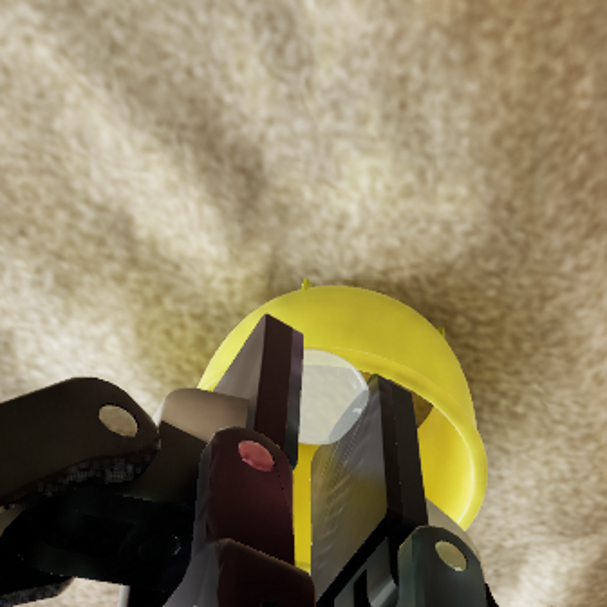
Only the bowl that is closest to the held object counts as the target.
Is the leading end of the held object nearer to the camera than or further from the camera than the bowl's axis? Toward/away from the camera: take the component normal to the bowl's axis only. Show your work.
Leading end at (314, 385), bowl at (326, 477)
Gap along the axis ≈ 5.2 mm
Pushed straight in, it lands at (317, 365)
Its miss has a component of 108.9 px nearer to the camera
Scale that way ≈ 4.04 px/mm
Offset = 108.9 / 4.04 = 27.0 mm
Final answer: nearer
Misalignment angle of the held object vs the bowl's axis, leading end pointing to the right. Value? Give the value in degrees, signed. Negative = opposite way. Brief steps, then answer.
Leading end at (314, 385)
10 mm back along its center line: (307, 426)
If it were straight, that would be at (307, 426)
The difference has a component of 0.2 px to the left
At about 6.24 px/mm, that's 0.2 / 6.24 = 0.0 mm
Its back end leans asin(0.0 / 10) = 0° that way
Final answer: 0
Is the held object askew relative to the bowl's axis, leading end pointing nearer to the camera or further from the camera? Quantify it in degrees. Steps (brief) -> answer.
Leading end at (314, 385)
10 mm back along its center line: (307, 426)
If it were straight, that would be at (307, 426)
The difference has a component of 0.7 px nearer to the camera
At about 4.48 px/mm, that's 0.7 / 4.48 = 0.2 mm
Its back end leans asin(0.2 / 10) = 1° that way, so its leading end points further from the camera
Final answer: 1° further
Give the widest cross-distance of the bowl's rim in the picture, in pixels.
291
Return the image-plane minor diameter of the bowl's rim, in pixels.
200
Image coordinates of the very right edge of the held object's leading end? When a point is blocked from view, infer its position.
(368, 394)
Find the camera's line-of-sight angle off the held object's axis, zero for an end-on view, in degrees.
41
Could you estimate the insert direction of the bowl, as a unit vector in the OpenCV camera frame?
[0.12, -0.68, 0.72]
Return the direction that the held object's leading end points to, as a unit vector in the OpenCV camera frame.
[0.12, -0.67, 0.73]
